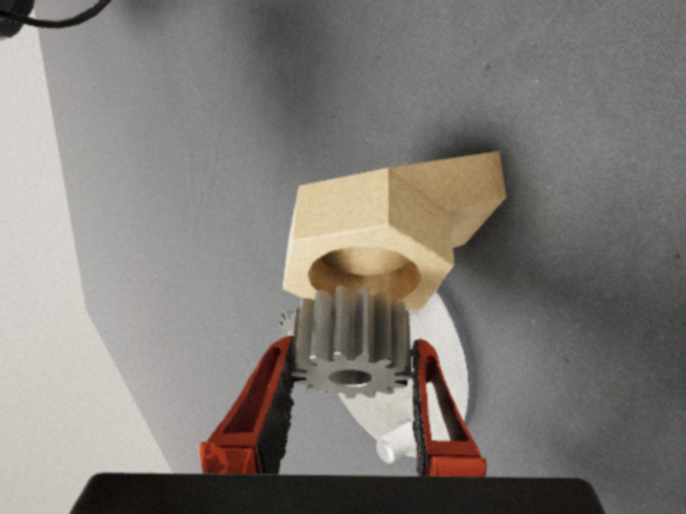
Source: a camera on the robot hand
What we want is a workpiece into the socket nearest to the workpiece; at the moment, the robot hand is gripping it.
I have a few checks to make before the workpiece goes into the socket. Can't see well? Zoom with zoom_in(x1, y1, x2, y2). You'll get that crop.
zoom_in(210, 170, 460, 420)
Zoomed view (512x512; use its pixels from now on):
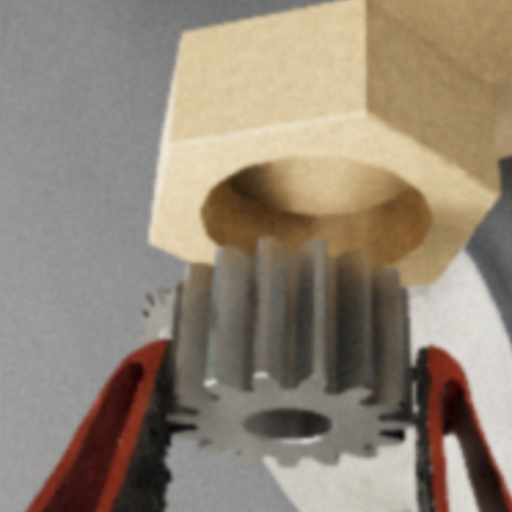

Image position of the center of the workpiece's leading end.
(292,295)

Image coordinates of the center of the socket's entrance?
(315,222)

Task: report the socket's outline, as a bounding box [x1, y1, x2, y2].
[200, 156, 432, 276]

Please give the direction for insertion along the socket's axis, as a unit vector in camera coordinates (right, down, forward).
[0.04, -0.83, 0.56]

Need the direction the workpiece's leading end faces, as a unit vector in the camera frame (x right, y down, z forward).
[0.04, -0.82, 0.57]

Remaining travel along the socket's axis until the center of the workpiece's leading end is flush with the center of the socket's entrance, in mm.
13 mm

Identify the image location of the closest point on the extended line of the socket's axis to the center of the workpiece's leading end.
(314,284)

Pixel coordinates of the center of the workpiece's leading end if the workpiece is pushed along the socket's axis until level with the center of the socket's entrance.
(294,233)

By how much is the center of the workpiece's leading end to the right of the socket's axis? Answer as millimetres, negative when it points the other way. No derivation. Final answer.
-4

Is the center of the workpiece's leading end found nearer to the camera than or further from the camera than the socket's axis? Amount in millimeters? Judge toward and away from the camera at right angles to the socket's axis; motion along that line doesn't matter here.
Further, 4 mm

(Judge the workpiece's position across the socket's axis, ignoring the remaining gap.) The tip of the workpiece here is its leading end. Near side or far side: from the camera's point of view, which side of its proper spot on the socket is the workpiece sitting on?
Far side

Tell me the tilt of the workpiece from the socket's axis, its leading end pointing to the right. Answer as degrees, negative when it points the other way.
0

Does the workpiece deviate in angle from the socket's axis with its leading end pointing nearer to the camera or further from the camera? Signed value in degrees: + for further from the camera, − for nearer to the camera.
1
